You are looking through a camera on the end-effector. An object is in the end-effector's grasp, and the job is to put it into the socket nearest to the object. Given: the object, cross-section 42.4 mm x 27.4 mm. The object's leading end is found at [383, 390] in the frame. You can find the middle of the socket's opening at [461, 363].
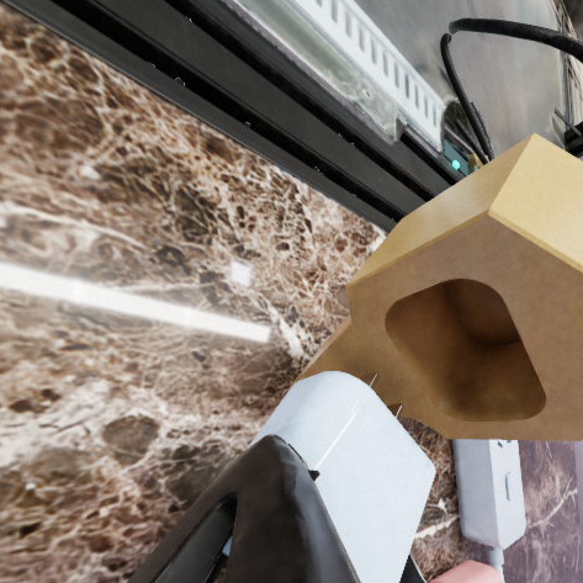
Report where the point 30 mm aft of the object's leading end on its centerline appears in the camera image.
[338, 477]

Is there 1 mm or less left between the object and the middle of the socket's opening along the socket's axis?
No

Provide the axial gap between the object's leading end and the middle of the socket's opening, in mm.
7.0 mm

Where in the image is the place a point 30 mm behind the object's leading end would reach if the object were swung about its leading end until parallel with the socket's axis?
[333, 476]

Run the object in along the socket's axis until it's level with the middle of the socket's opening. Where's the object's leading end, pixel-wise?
[392, 374]

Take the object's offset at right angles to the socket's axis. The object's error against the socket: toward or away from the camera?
Away

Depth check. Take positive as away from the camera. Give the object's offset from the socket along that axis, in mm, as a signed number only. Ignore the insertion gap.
+14.6

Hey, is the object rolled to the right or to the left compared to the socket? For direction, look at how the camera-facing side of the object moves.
Left

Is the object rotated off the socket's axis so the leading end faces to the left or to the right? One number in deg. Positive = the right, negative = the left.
-3

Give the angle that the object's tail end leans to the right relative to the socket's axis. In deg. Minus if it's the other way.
3

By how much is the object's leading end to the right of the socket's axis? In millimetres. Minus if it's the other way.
-14.5

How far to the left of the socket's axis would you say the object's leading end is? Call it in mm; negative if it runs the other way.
14.5

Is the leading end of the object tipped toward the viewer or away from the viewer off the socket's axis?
Away

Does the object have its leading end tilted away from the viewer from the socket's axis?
Yes

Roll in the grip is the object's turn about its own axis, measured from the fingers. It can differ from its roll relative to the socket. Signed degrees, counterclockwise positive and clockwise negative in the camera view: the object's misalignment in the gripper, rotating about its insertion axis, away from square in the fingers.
4°

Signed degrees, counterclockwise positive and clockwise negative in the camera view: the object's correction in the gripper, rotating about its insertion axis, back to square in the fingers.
-4°
